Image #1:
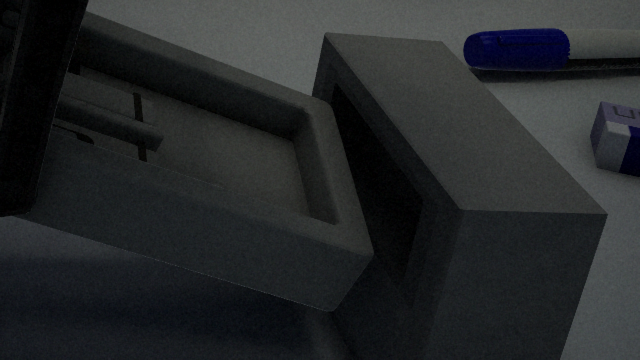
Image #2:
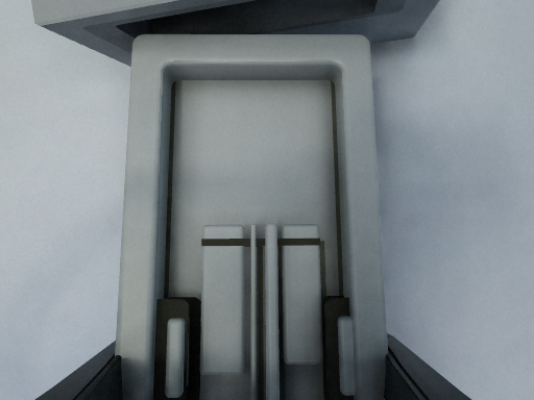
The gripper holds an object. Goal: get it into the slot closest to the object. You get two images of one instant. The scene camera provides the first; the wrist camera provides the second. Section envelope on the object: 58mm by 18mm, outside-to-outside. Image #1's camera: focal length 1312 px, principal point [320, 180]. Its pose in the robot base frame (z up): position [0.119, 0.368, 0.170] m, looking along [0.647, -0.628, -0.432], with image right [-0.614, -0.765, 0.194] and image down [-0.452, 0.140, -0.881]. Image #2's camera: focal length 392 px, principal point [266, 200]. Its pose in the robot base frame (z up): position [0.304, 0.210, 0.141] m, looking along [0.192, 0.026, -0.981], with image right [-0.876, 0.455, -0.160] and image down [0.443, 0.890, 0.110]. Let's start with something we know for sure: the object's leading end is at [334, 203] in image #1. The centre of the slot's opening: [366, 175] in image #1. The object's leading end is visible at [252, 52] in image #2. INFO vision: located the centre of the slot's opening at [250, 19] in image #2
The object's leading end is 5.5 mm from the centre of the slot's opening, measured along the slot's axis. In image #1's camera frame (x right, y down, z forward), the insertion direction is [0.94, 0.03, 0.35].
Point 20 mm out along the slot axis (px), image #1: [283, 172]
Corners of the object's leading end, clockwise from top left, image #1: [333, 103], [378, 257], [336, 315], [298, 157]
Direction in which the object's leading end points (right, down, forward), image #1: [0.86, 0.30, 0.41]
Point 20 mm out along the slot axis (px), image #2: [259, 102]
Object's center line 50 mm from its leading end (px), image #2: [252, 241]
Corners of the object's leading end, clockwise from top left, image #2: [133, 32], [369, 32], [352, 69], [153, 69]
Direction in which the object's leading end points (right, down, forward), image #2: [-0.01, -0.98, 0.17]
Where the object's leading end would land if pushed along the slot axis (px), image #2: [250, 31]
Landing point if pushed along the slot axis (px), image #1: [356, 203]
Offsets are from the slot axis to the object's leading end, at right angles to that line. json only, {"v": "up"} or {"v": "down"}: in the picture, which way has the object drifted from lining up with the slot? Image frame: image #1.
{"v": "down"}
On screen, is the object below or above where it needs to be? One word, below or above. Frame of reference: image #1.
below
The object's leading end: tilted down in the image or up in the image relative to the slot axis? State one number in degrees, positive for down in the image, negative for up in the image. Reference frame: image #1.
16
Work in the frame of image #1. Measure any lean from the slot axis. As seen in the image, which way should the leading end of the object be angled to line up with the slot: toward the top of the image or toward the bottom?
top
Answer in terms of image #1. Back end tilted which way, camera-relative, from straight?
Toward the camera.
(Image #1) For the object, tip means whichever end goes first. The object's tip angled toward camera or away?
away
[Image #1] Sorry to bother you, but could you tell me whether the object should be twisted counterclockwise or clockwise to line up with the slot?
Counterclockwise
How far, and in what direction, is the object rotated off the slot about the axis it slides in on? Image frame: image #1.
11 degrees clockwise
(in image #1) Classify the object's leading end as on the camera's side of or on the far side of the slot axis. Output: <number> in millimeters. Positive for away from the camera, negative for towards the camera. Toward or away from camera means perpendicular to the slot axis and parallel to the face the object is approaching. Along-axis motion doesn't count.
5
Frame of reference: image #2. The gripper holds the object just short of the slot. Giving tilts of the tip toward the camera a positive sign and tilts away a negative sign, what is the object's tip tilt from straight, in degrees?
-15°
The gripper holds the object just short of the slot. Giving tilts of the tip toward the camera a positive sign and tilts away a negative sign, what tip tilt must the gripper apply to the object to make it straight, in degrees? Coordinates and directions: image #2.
+15°
